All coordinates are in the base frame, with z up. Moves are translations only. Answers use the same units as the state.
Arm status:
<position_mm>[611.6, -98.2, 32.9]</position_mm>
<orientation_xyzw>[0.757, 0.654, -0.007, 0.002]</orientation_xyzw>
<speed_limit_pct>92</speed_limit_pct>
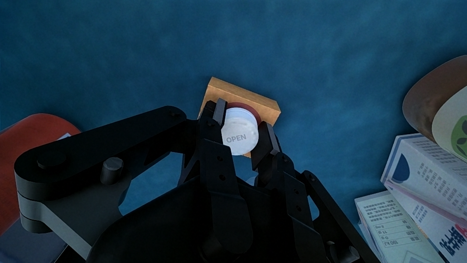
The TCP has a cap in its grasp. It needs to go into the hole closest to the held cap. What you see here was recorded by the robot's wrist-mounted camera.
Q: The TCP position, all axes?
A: [611.6, -98.2, 32.9]
